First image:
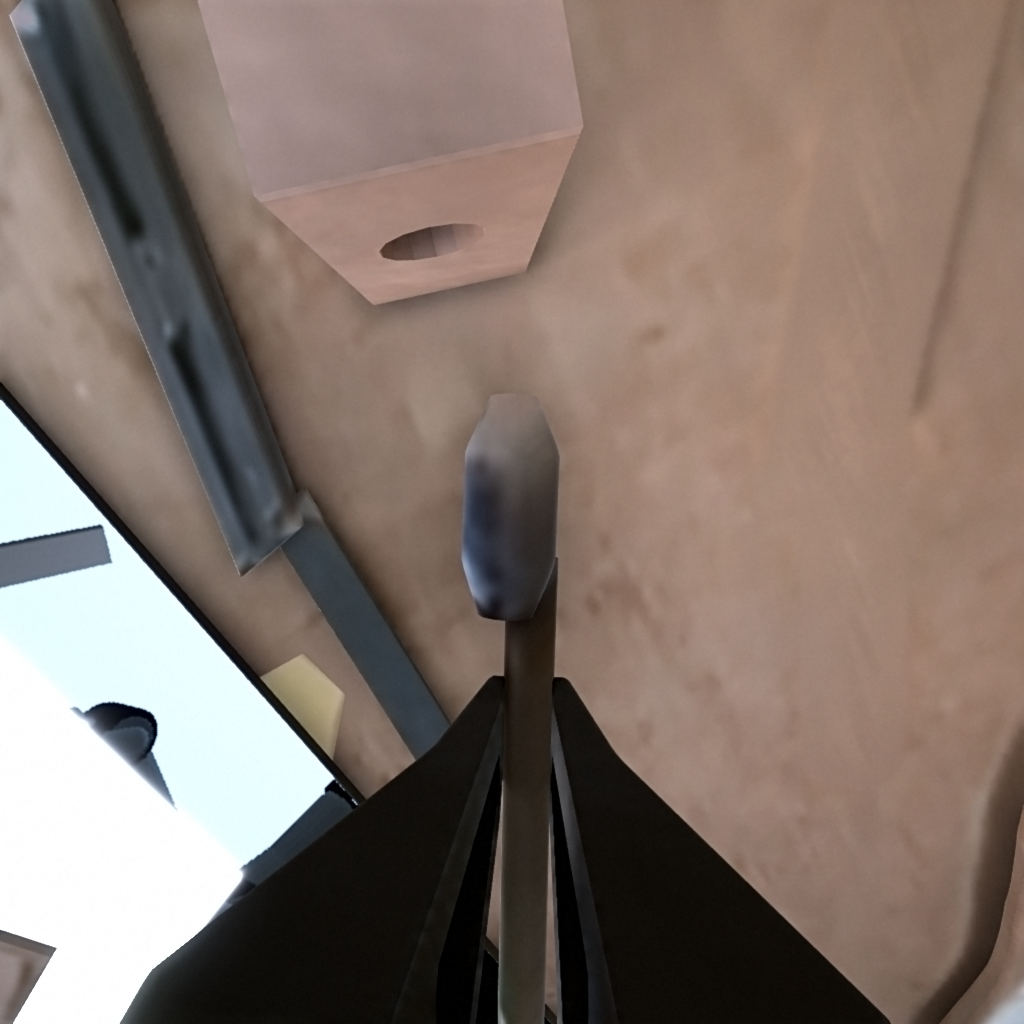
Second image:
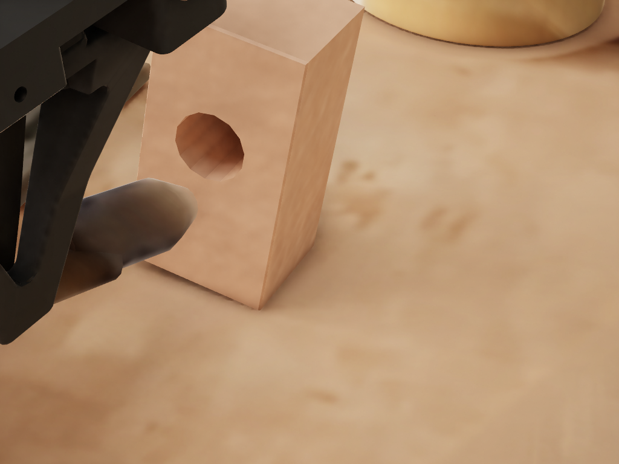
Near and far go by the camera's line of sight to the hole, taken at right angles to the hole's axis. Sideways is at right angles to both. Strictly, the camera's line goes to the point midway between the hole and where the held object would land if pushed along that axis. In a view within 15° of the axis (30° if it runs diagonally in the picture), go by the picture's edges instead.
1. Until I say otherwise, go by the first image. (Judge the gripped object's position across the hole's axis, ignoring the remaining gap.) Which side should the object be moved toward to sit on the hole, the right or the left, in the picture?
left

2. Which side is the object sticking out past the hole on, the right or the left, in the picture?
right

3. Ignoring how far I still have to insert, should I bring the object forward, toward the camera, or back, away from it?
I should bring it back.

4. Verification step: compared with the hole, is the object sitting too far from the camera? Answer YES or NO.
NO

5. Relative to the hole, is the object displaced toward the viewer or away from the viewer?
Toward the viewer

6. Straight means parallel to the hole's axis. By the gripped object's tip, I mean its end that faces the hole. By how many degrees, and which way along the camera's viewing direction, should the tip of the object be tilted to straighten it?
10° toward the camera

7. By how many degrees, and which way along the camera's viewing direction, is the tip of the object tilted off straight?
10° away from the camera

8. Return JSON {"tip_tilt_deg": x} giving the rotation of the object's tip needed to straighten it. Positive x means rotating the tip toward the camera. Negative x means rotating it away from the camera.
{"tip_tilt_deg": 10}

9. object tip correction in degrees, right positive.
-14

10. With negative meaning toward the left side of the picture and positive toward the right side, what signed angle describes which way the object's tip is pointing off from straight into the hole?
+14°

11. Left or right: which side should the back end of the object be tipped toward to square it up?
Right
